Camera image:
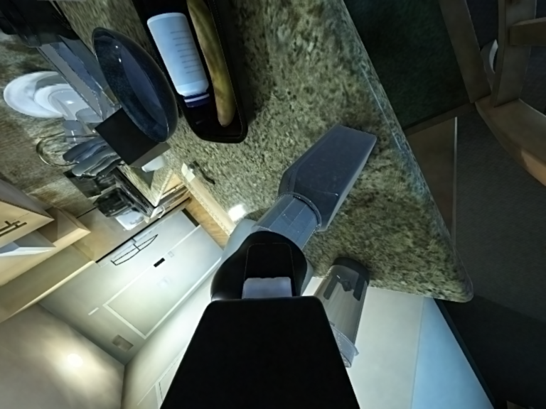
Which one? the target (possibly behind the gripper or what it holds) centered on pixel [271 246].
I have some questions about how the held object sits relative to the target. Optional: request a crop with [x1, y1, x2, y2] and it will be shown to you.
[210, 180, 360, 330]
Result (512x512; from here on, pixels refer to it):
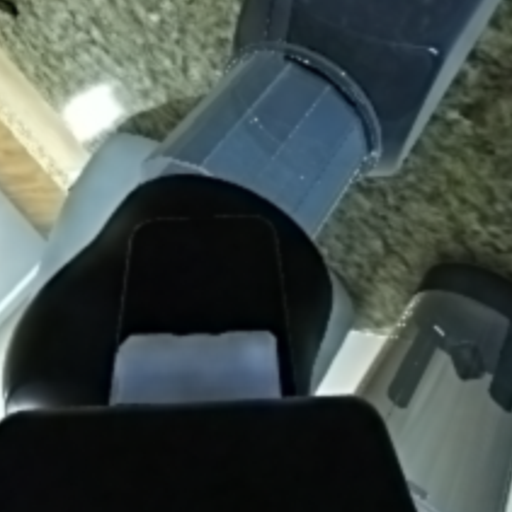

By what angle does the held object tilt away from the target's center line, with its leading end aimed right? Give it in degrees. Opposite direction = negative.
-6

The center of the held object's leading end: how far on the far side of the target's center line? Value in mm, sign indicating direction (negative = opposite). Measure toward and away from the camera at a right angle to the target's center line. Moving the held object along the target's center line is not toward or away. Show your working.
Leading end at [216, 271], target at [210, 225]
Gap along the axis ≈ 10.6 mm
Pushed straight on, it lands at [245, 232]
Its miss has a component of 17.3 px toward the camera
Scale that way ≈ 2.02 px/mm
Offset = 17.3 / 2.02 = 8.6 mm
So: -8.6

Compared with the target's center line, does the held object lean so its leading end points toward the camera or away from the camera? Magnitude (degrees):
Away, 19 deg

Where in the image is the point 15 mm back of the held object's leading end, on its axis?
[185, 329]

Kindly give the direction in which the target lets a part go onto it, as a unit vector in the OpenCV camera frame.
[0.57, -0.60, 0.56]

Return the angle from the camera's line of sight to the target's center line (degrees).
66 deg

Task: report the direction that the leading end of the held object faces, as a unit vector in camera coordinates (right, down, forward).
[0.37, -0.45, 0.81]

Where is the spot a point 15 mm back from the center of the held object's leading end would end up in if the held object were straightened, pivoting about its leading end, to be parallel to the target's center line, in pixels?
[170, 333]

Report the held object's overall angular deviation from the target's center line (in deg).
20 deg
